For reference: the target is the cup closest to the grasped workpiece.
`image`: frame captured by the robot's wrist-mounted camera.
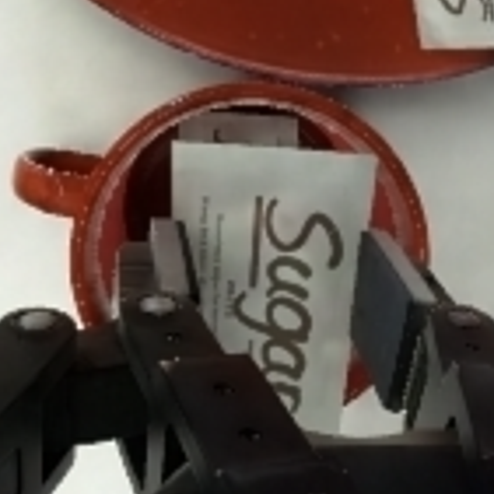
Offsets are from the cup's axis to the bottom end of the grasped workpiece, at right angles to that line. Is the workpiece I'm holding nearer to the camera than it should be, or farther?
It's nearer than it should be.
